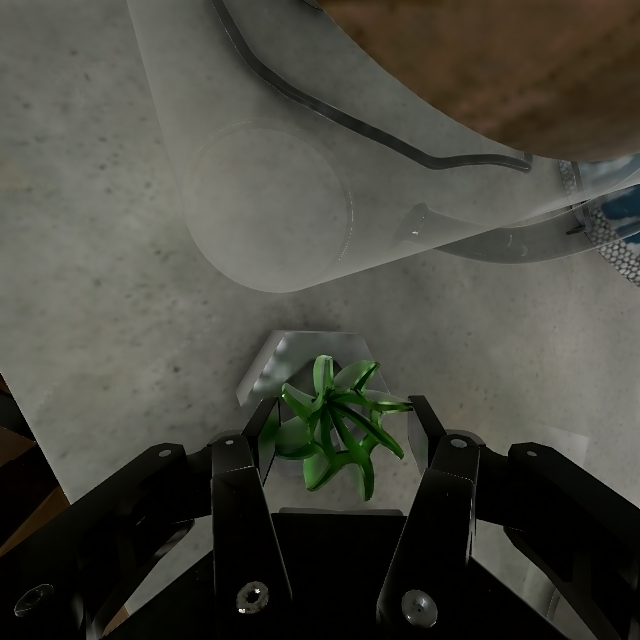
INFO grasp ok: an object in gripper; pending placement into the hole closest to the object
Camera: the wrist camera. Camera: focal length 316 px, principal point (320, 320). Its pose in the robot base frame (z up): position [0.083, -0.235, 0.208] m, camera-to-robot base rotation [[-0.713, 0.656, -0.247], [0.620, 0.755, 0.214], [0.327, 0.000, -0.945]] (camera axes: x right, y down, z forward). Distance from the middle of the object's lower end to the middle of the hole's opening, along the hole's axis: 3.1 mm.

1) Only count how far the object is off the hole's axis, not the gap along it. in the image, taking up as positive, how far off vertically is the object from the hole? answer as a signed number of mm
+1 mm
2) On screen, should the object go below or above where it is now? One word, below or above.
below
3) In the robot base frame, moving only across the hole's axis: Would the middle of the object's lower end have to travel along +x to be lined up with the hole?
yes
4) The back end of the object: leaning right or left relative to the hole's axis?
left
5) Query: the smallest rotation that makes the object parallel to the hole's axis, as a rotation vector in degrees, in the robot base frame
[-8, -6, 0]
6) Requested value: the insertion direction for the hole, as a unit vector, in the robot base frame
[0.00, 0.00, -1.00]
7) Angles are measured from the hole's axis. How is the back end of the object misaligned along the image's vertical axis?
Tilted up
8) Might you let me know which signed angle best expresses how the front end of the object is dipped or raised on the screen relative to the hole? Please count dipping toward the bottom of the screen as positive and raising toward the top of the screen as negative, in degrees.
+2°
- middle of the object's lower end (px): (325, 402)
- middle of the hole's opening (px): (323, 402)
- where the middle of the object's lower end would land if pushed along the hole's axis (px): (323, 400)
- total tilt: 10 degrees
